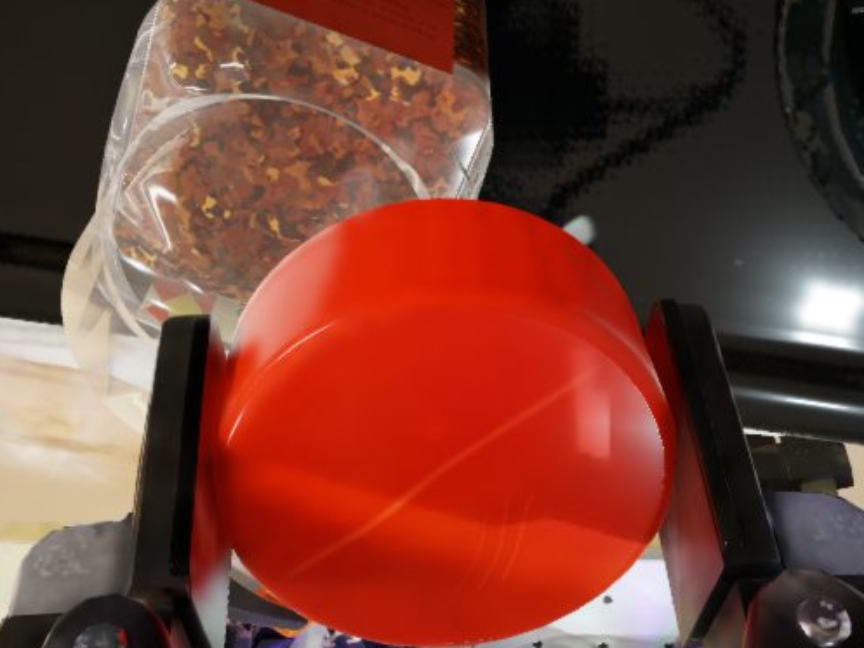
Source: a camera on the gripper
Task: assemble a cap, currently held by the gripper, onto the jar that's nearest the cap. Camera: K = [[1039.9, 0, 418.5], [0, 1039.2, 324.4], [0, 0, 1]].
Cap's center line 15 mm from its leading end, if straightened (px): [434, 459]
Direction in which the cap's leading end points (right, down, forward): [-0.06, -0.54, 0.84]
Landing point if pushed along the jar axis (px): [436, 366]
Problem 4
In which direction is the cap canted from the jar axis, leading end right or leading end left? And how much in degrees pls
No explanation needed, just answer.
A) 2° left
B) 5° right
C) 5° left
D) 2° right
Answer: C
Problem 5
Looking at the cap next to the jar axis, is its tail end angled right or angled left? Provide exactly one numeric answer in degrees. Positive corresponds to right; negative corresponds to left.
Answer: 5
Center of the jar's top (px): [246, 335]
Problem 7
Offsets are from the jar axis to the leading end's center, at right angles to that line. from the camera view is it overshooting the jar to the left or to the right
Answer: to the right
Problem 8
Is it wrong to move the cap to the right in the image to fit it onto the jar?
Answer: Yes
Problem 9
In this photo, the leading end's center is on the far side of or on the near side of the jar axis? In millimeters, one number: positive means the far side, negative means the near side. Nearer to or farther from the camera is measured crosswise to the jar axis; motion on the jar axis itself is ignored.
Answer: 0.3
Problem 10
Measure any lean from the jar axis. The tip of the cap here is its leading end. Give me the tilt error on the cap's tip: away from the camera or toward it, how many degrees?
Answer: Away from the camera, 2°
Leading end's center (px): [436, 385]
